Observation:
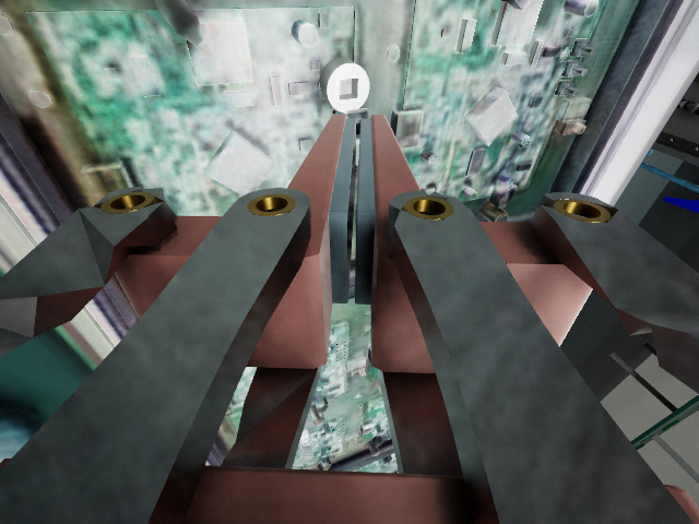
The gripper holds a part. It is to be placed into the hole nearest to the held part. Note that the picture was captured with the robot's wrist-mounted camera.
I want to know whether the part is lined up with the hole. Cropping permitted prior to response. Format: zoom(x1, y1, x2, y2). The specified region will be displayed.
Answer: zoom(260, 40, 390, 170)
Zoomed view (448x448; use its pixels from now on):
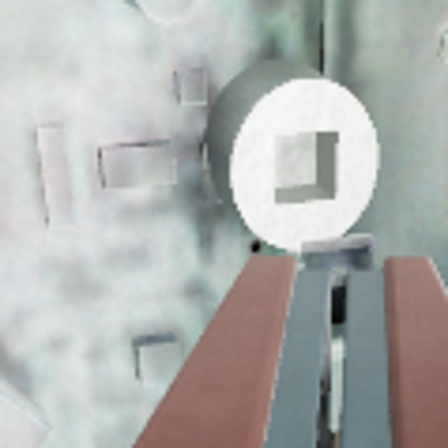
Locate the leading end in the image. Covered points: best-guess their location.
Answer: [341, 266]
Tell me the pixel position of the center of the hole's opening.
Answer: [306, 168]
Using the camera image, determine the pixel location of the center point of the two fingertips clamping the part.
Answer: [337, 388]
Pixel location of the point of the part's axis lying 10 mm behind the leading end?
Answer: [338, 303]
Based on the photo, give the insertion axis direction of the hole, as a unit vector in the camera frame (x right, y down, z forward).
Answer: [-0.36, -0.62, 0.69]
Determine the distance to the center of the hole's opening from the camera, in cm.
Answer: 14.0 cm
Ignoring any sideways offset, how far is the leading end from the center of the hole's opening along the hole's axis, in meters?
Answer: 0.0248 m
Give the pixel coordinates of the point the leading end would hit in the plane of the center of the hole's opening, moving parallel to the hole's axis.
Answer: [252, 191]
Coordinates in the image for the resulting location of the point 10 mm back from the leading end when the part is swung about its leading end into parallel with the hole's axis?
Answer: [385, 304]
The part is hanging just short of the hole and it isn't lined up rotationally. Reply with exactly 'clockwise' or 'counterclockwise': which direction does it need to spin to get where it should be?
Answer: clockwise
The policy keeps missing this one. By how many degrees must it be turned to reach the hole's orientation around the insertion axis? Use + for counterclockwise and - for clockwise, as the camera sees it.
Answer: -8°
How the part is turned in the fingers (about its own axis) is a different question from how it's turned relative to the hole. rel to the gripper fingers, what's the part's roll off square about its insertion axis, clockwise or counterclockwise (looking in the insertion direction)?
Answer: counterclockwise
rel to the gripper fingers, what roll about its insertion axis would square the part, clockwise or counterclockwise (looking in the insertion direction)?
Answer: clockwise
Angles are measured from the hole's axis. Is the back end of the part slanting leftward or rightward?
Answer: It slants leftward.
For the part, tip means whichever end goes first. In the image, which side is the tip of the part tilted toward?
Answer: Right
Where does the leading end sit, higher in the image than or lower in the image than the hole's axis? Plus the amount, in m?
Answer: Lower, 0.0017 m
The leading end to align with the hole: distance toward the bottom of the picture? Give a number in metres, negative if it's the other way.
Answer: -0.0017
